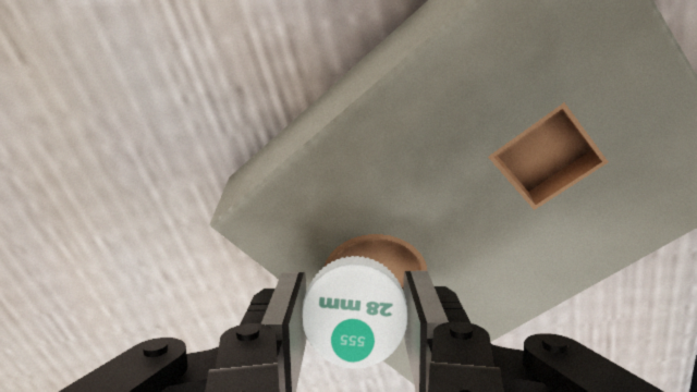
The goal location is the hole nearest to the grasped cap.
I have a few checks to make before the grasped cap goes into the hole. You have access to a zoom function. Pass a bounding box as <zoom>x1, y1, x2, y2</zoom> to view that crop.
<zoom>230, 152, 470, 392</zoom>
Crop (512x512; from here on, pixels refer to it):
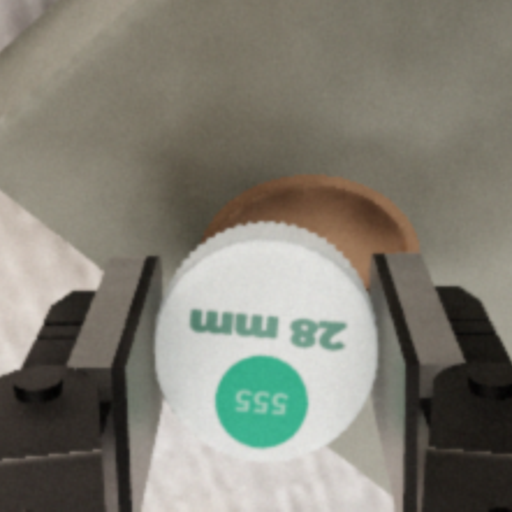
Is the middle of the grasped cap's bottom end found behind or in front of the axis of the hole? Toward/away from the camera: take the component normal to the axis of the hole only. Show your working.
Leading end at [266, 327], hole at [309, 265]
Gap along the axis ≈ 16.5 mm
Pushed straight in, it lands at [266, 253]
Its miss has a component of 13.1 px toward the viewer
Scale that way ≈ 4.88 px/mm
Offset = 13.1 / 4.88 = 2.7 mm
=> in front
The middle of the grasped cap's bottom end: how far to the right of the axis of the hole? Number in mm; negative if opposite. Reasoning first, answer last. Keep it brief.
Leading end at [266, 327], hole at [309, 265]
Gap along the axis ≈ 16.5 mm
Pushed straight in, it lands at [266, 253]
Its miss has a component of 42.2 px to the left
Scale that way ≈ 6.33 px/mm
Offset = 42.2 / 6.33 = 6.7 mm
=> -6.7
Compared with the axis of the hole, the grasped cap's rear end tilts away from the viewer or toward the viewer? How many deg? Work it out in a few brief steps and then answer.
If it were straight, the grasped cap would be seen about 44° from end-on
It's seen about 12° from end-on
Its rear end leans 44 - 12 = 32° toward the viewer, so its leading end points away from the viewer
=> 32° toward
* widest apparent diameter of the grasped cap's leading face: 215 px
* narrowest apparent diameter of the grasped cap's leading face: 212 px
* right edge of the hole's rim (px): [409, 263]
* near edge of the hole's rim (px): [308, 184]
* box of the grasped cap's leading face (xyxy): [160, 221, 372, 434]
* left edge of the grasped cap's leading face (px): [159, 330]
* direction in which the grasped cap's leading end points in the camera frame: [0.01, 0.00, 1.00]
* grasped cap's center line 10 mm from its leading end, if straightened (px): [266, 379]
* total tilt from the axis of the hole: 32°
